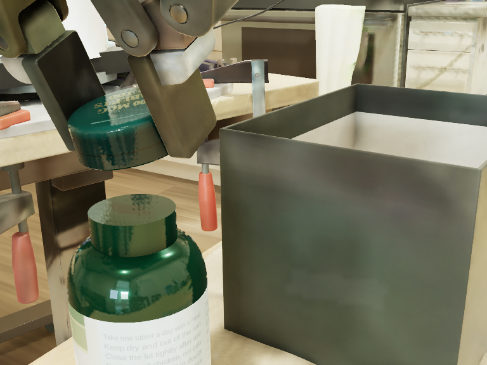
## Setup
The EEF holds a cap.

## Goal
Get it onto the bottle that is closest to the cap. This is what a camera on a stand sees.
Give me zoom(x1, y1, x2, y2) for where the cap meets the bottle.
zoom(20, 50, 250, 280)
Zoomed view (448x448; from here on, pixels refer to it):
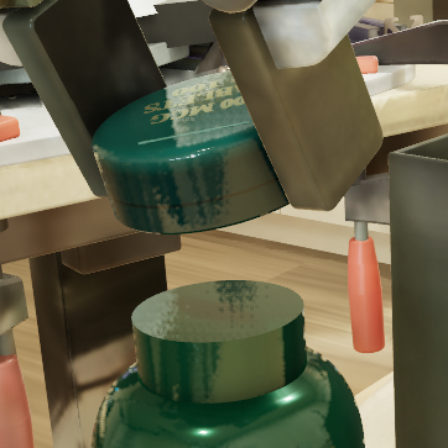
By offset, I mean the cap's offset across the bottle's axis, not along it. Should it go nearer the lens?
Yes
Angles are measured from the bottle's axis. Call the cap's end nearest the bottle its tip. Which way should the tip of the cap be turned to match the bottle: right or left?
Left
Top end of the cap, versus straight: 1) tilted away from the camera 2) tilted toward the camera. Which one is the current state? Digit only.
2
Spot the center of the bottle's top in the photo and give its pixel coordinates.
(218,309)
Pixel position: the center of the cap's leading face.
(227,181)
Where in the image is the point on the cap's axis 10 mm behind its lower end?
(211,129)
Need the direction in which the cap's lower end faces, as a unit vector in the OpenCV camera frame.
[0.19, 0.87, 0.46]
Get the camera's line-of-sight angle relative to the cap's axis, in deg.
69
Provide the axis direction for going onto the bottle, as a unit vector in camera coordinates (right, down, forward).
[0.01, 0.94, 0.33]
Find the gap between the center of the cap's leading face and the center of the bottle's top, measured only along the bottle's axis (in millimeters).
23.0
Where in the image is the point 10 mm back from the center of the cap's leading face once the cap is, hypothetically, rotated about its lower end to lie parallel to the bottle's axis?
(222,125)
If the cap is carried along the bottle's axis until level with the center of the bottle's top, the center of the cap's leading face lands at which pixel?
(236,304)
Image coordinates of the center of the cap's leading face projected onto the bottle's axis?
(208,185)
